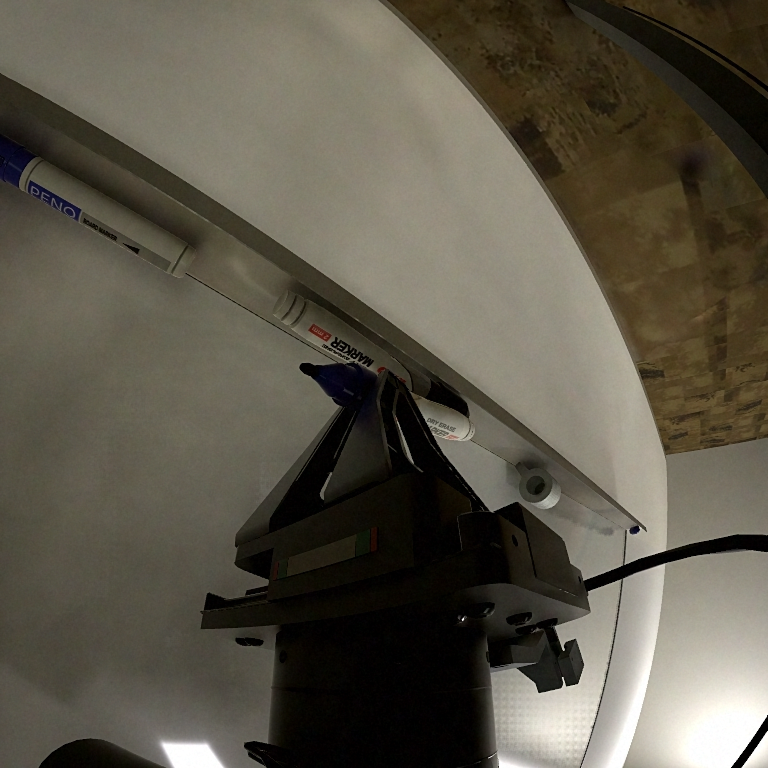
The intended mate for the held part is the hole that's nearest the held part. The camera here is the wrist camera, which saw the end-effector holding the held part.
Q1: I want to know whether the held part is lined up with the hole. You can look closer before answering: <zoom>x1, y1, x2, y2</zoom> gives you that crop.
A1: <zoom>370, 340, 580, 550</zoom>
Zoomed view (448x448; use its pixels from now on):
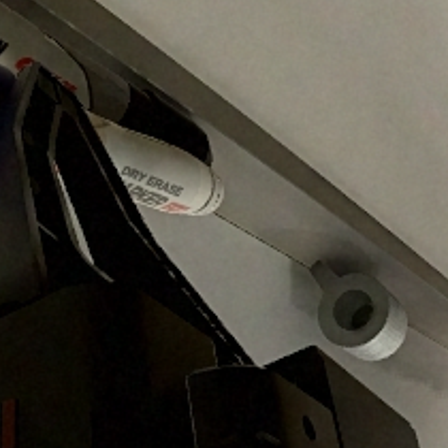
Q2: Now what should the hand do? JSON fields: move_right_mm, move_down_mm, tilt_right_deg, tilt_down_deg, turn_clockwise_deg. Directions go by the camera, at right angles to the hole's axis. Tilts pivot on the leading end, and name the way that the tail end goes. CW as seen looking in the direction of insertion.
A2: {"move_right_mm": -0.1, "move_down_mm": -0.1, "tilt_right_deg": 1, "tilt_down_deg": -10, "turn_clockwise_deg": 0}
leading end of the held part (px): [203, 192]
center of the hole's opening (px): [353, 309]
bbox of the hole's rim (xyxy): [333, 289, 373, 330]
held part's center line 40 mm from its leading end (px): [132, 164]
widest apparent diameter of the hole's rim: 43 px
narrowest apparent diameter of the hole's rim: 38 px
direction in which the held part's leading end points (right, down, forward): [0.61, 0.27, 0.75]
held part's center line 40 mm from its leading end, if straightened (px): [131, 136]
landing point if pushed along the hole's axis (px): [353, 310]
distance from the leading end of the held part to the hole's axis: 0 mm
